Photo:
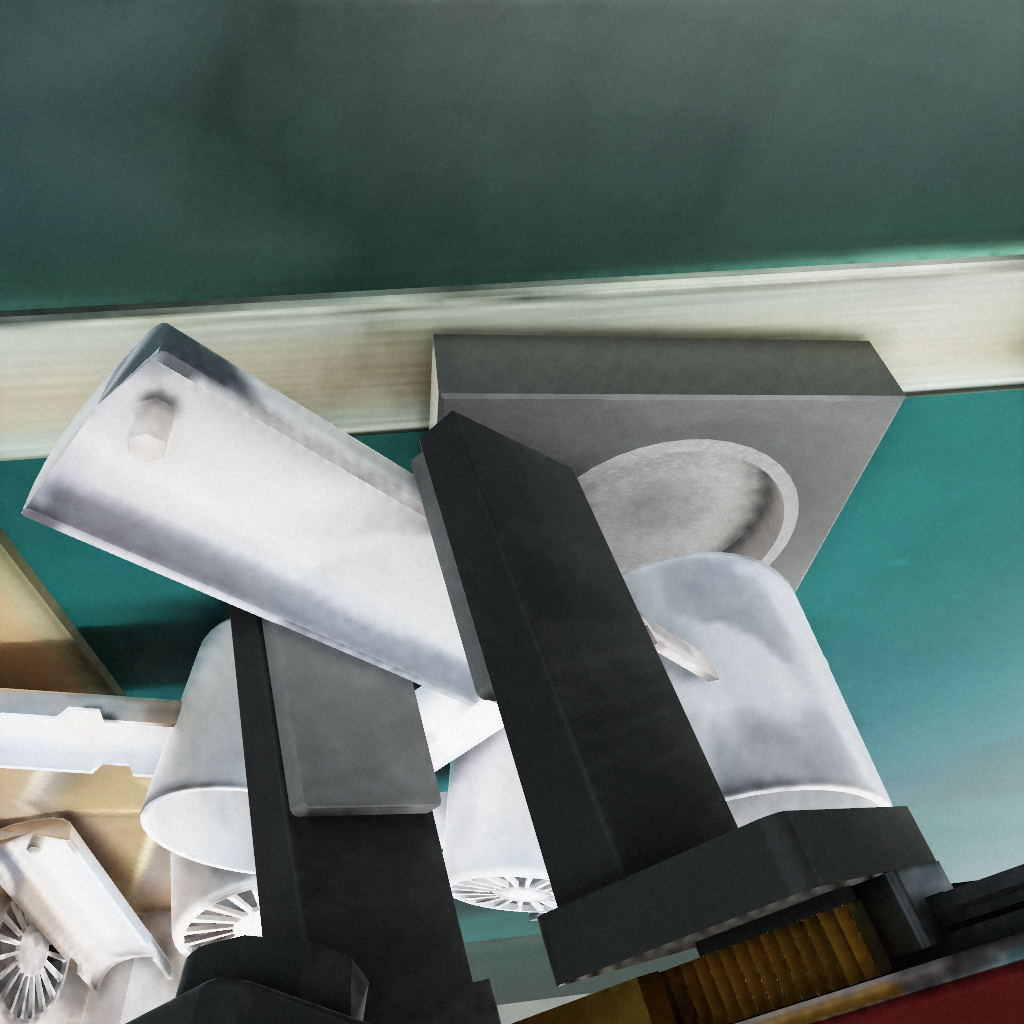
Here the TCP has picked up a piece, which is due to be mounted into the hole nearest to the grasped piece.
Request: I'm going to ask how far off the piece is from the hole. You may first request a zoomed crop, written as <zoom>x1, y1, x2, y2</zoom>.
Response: <zoom>280, 330, 900, 950</zoom>
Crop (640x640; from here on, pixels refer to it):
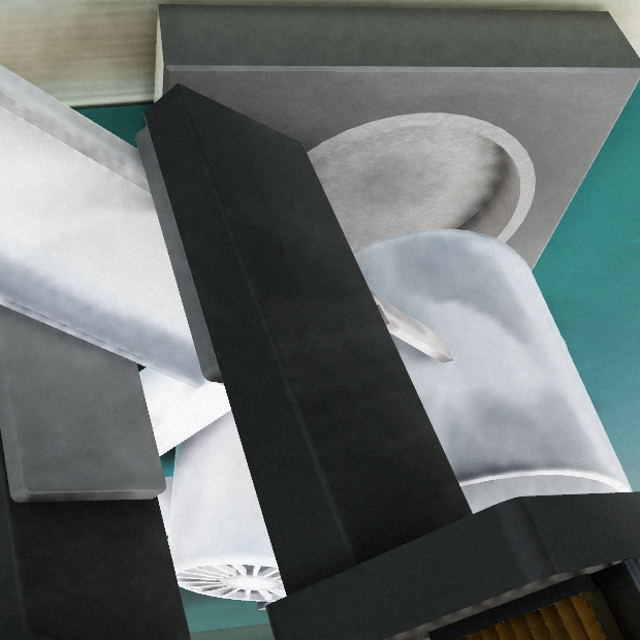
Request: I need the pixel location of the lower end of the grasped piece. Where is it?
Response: (407, 305)
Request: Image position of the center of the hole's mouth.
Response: (395, 216)
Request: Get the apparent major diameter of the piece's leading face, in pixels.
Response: 245 px
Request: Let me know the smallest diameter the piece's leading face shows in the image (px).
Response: 135 px
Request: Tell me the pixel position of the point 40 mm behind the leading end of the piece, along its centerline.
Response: (458, 472)
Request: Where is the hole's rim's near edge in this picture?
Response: (370, 133)
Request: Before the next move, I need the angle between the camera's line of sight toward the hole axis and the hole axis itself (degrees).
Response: 52 degrees
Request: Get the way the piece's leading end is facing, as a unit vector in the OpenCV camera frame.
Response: [-0.12, -0.72, 0.68]
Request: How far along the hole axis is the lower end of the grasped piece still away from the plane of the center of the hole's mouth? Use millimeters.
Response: 22.4 mm
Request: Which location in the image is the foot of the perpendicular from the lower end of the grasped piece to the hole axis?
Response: (419, 293)
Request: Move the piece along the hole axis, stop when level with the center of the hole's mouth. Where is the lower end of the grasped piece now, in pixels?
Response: (384, 229)
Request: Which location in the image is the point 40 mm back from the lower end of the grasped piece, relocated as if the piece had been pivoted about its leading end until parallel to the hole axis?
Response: (457, 474)
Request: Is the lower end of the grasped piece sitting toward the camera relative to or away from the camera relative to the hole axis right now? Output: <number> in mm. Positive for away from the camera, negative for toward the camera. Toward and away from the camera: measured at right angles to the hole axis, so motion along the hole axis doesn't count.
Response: 3.6
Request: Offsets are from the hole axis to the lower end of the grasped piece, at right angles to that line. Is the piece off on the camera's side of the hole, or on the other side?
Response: the other side
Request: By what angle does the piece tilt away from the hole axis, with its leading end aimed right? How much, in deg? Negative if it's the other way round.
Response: 0
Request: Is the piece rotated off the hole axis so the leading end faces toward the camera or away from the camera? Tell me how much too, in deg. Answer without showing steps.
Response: Away, 1 degree
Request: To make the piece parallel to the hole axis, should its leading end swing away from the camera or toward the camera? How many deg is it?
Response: Toward, 1 degree
